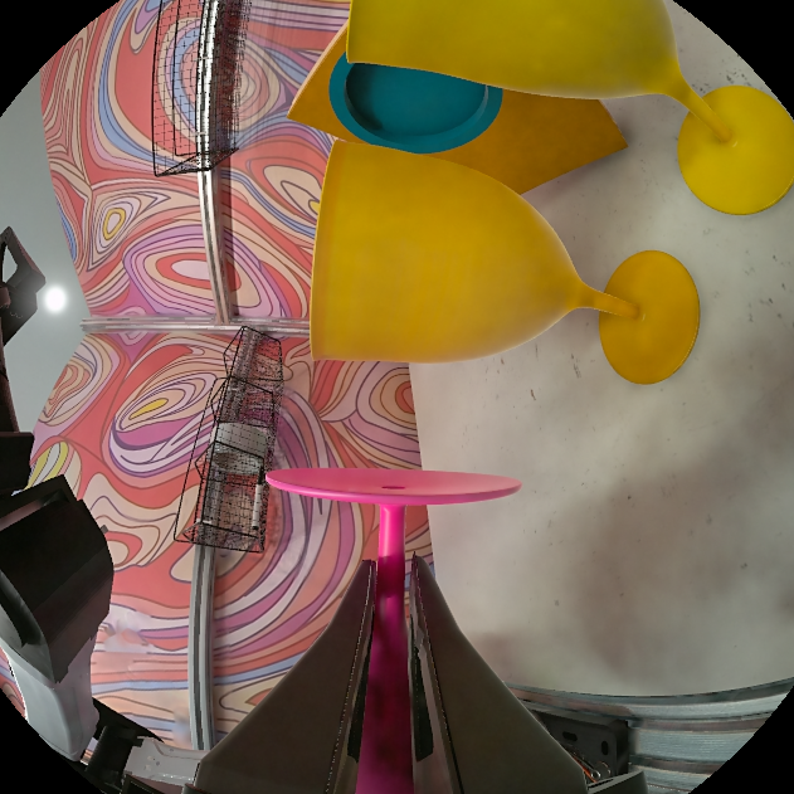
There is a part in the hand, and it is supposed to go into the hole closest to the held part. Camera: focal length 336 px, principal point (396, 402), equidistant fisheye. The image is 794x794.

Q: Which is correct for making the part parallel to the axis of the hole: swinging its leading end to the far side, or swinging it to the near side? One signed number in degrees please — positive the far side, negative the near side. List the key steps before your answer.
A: Leading end at (394, 476)
50 mm back along its center line: (389, 624)
If it were straight, that would be at (389, 622)
The difference has a component of 1.4 px to the near side
At about 1.48 px/mm, that's 1.4 / 1.48 = 0.9 mm
Its back end leans asin(0.9 / 50) = 1° that way, so its leading end points to the far side
=> -1
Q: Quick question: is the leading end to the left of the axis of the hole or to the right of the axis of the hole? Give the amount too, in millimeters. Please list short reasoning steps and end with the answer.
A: Leading end at (394, 476), hole at (415, 96)
Gap along the axis ≈ 187.8 mm
Pushed straight in, it lands at (406, 86)
Its miss has a component of 9.1 px left
Scale that way ≈ 1.9 px/mm
Offset = 9.1 / 1.9 = 4.8 mm
=> left, 4.8 mm
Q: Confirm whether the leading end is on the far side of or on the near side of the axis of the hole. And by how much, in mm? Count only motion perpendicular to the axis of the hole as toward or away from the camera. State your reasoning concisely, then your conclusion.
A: Leading end at (394, 476), hole at (415, 96)
Gap along the axis ≈ 187.8 mm
Pushed straight in, it lands at (406, 86)
Its miss has a component of 9.9 px to the near side
Scale that way ≈ 1.41 px/mm
Offset = 9.9 / 1.41 = 7.0 mm
=> near side, 7.0 mm
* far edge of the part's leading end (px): (396, 468)
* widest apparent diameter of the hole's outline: 144 px
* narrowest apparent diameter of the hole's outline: 106 px
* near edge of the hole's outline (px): (417, 38)
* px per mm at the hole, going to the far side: 1.4
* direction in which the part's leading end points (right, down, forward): [0.03, -0.99, 0.13]
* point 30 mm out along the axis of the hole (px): (415, 125)
